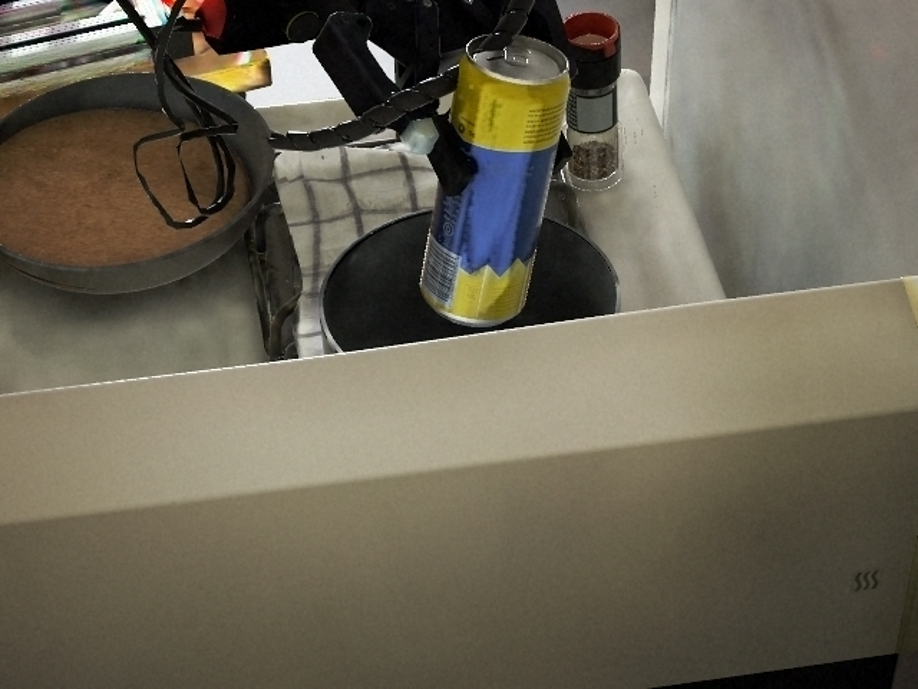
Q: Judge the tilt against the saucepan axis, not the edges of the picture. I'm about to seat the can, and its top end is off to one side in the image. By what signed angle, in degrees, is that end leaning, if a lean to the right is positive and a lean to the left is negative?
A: 10°
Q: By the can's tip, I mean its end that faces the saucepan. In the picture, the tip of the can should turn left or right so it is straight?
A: right
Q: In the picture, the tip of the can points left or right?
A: left
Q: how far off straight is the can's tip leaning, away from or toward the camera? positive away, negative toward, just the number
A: -9°
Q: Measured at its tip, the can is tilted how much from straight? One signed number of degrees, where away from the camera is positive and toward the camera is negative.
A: -9°
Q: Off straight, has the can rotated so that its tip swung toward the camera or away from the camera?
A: Toward the camera
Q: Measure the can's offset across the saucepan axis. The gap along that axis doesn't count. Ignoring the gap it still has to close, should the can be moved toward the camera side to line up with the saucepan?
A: No
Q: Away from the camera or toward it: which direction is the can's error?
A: Toward the camera.
